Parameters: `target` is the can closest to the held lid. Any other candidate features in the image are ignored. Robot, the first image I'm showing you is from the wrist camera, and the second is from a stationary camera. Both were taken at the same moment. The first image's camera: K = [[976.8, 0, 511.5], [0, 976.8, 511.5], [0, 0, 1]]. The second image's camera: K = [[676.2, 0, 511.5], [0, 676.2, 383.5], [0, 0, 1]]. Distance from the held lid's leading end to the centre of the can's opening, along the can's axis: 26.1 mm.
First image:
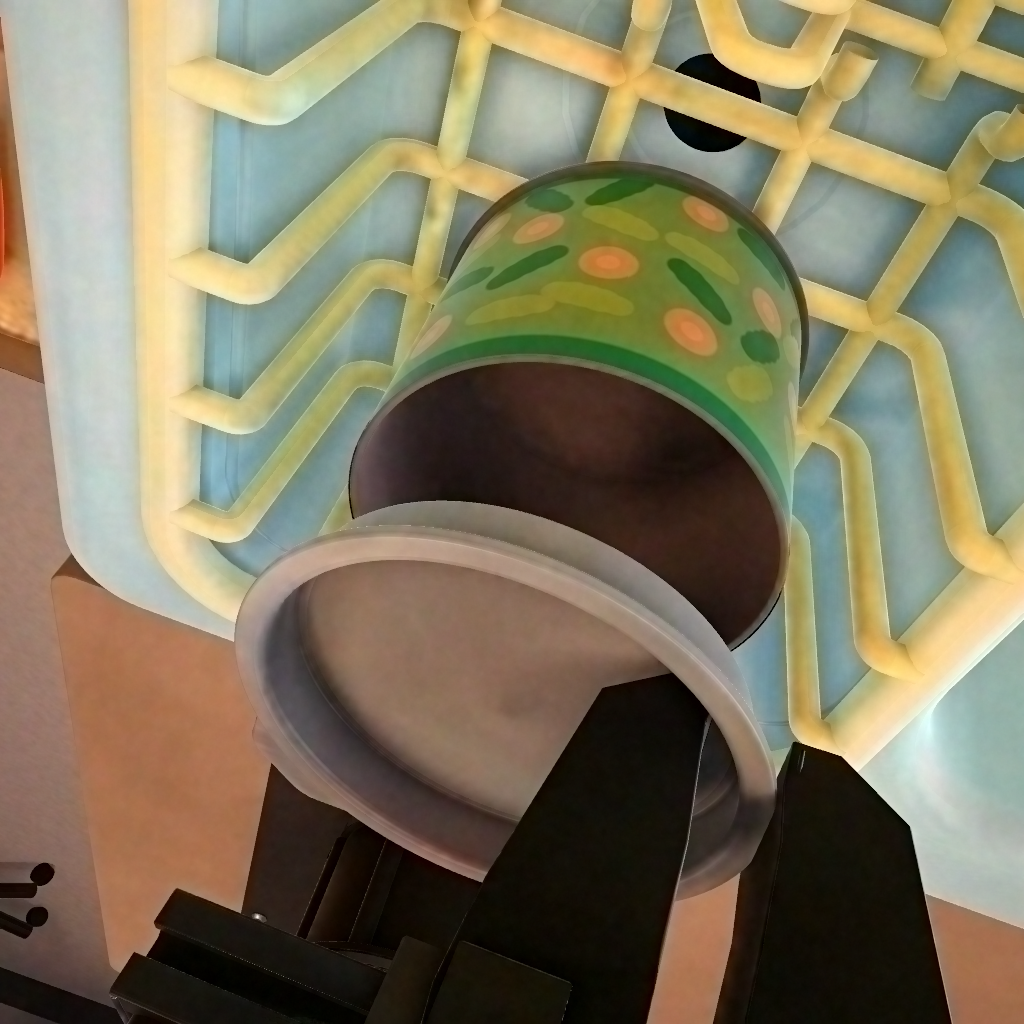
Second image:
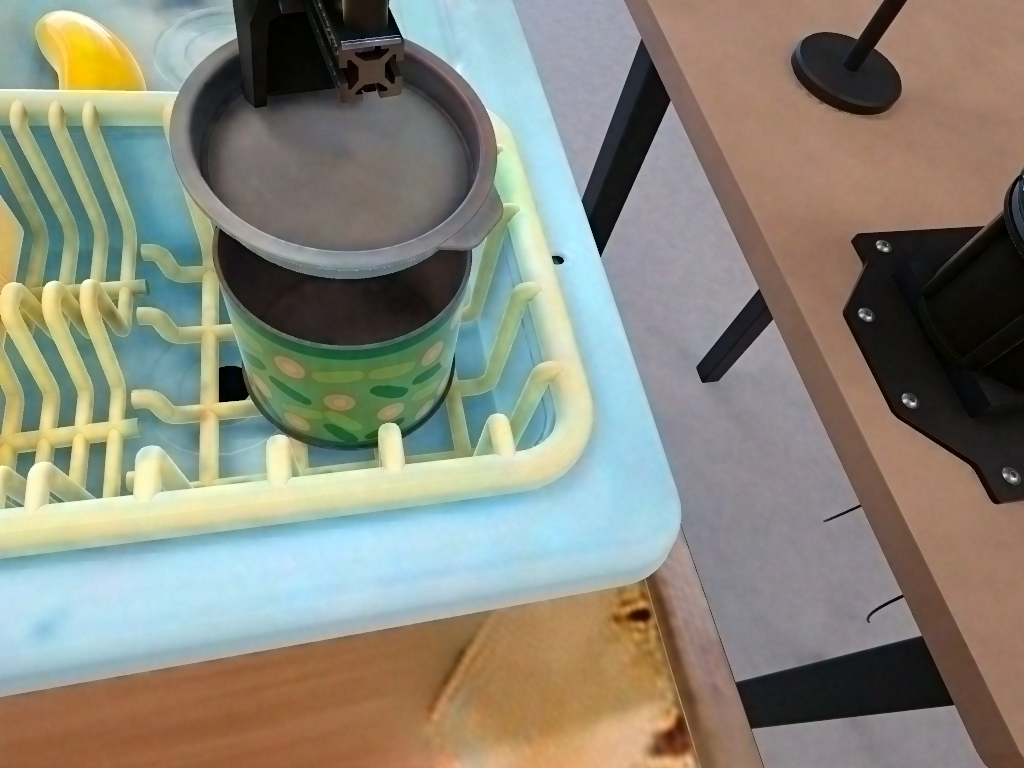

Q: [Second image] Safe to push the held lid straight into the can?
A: No. Tilt the held lid's back end 5° farther from the camera, pivoting on its leading end. Then slide it straight in.
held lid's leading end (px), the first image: (513, 682)
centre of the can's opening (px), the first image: (559, 541)
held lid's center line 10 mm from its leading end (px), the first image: (486, 747)
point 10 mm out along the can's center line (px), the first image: (543, 591)
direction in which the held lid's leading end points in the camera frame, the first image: [0.32, -0.63, 0.71]
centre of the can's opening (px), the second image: (347, 244)
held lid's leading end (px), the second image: (342, 166)
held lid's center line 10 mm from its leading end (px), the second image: (341, 132)
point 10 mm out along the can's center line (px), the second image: (346, 216)
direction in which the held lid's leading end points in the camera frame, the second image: [-0.20, 0.41, 0.89]
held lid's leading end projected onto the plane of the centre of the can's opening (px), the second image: (346, 245)
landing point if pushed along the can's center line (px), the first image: (557, 539)
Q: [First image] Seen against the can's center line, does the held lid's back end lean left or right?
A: left
